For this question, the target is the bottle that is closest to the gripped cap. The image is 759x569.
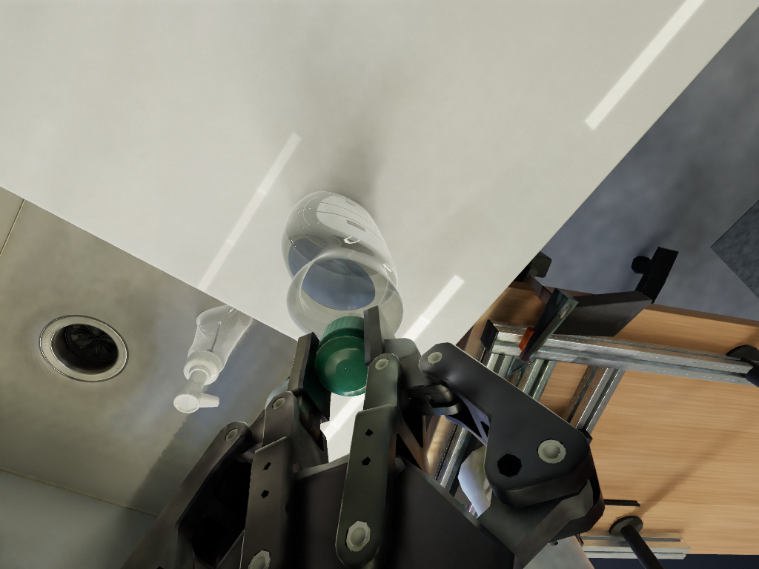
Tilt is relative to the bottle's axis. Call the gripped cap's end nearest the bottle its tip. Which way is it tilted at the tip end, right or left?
right

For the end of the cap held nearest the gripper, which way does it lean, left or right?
left

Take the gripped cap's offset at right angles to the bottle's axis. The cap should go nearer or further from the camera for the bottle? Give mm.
Further, 2 mm.

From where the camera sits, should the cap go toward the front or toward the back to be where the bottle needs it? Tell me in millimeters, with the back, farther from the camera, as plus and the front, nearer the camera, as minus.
+2 mm

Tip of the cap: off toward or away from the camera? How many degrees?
Away, 6°

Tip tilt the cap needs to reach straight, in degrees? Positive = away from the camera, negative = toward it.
-6°

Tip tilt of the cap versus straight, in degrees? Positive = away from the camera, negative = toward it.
+6°
